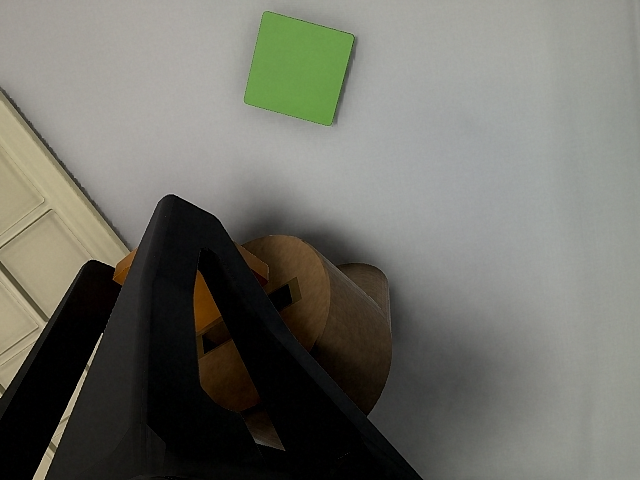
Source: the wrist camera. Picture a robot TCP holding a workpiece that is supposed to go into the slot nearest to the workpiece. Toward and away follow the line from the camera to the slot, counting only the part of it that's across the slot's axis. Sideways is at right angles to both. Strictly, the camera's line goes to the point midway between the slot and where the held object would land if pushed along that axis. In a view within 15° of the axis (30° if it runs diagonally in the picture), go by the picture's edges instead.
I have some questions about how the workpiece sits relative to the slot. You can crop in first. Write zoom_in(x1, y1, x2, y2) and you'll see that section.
zoom_in(120, 210, 330, 420)
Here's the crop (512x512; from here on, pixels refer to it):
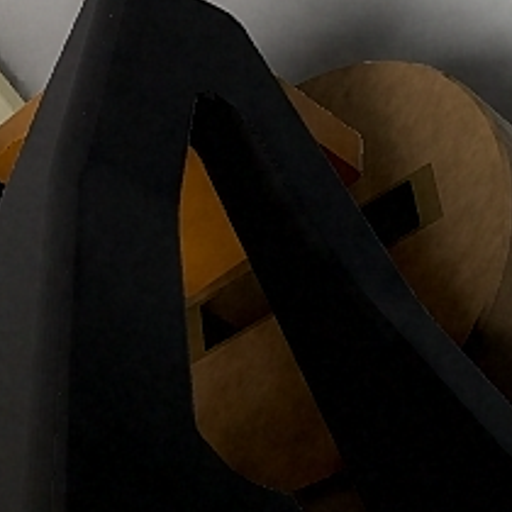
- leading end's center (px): (274, 222)
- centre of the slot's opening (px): (306, 266)
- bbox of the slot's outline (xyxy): [199, 178, 420, 352]
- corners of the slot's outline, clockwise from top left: (199, 305), (410, 178), (420, 225), (205, 352)
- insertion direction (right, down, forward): [0.54, 0.49, 0.68]
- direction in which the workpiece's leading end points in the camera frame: [0.67, 0.53, 0.51]
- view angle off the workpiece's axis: 62 degrees
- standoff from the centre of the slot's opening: 2.9 mm
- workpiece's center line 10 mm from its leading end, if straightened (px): (208, 176)
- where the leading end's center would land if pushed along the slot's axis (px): (292, 234)
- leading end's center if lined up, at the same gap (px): (287, 254)

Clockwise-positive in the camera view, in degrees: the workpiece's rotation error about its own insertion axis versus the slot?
4°

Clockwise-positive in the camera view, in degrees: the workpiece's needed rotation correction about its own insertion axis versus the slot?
-4°

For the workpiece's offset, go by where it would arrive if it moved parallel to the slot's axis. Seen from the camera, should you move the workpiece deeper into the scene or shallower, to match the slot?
Shallower

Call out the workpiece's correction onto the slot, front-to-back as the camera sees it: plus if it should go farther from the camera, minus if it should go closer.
-4.3 mm

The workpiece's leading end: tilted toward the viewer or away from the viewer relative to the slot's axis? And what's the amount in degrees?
12 degrees toward
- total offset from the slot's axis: 4.7 mm
